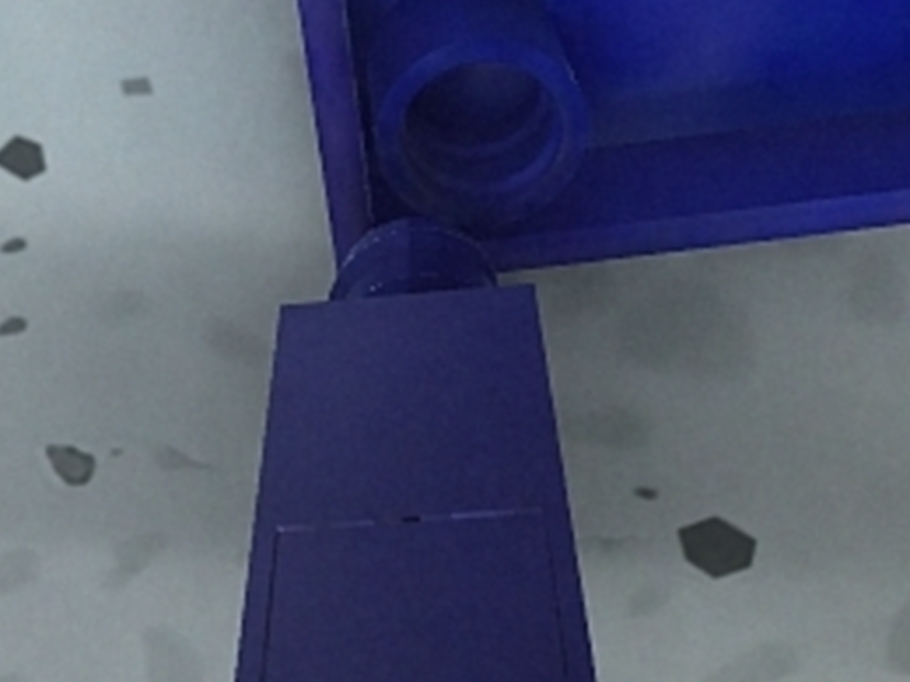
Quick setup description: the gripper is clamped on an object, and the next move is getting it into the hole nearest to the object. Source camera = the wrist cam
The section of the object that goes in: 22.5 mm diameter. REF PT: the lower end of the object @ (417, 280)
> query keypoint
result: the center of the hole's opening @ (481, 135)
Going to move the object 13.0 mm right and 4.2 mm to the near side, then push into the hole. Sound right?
Not yet. Tilt the object's rear end 3 deg right, pivoting on its leading end. Then make that move, and guide it straight in.
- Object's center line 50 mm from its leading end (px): (424, 544)
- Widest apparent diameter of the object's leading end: 151 px
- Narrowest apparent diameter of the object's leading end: 127 px
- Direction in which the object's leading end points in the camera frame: [0.03, -0.40, 0.92]
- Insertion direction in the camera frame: [-0.03, -0.40, 0.91]
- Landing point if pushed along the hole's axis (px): (402, 174)
